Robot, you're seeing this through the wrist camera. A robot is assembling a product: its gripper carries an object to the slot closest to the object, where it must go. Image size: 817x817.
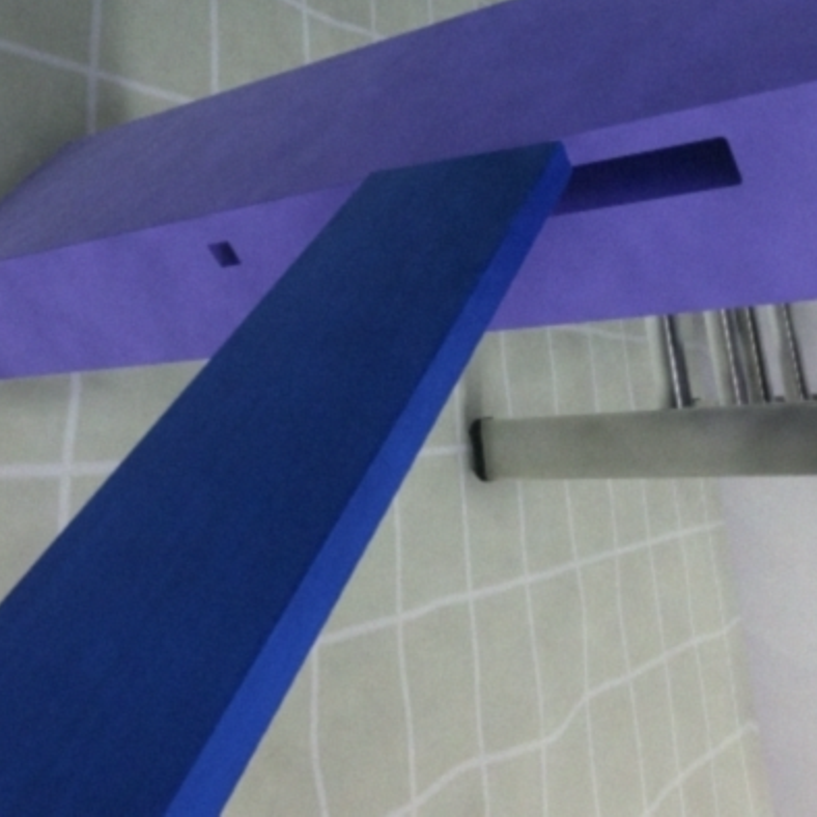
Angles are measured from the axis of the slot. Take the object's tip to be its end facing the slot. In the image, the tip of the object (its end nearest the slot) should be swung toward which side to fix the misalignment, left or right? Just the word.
left

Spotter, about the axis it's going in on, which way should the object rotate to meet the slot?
Counterclockwise

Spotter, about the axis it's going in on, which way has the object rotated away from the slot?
Clockwise

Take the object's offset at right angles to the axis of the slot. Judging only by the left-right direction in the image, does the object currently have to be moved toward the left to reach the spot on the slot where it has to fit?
No

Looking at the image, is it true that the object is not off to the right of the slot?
Yes
